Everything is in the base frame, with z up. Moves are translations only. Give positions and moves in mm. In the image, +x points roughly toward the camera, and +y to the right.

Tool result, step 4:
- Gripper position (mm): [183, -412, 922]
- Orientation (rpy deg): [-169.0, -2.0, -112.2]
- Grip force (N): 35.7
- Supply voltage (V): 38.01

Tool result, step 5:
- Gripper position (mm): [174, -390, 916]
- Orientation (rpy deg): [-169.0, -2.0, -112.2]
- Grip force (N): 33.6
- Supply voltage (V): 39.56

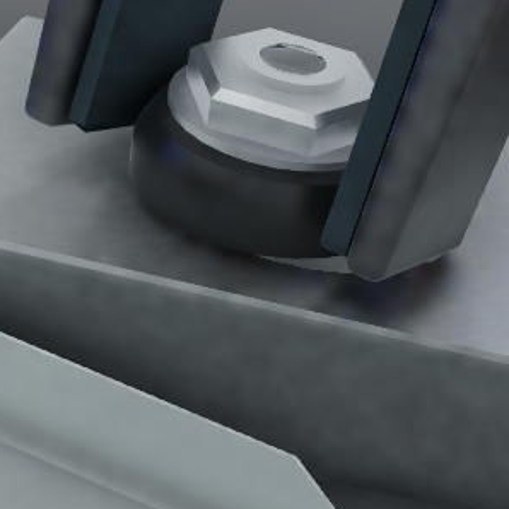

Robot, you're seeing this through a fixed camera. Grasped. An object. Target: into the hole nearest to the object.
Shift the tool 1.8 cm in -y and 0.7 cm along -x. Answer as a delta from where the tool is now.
[-7, -18, 0]
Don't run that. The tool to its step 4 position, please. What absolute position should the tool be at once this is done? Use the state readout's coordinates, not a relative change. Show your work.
Now at [174, -390, 916]
Move by [9, -22, 6]
x: 174 + 9 = 183
y: -390 - 22 = -412
z: 916 + 6 = 922
Final answer: [183, -412, 922]
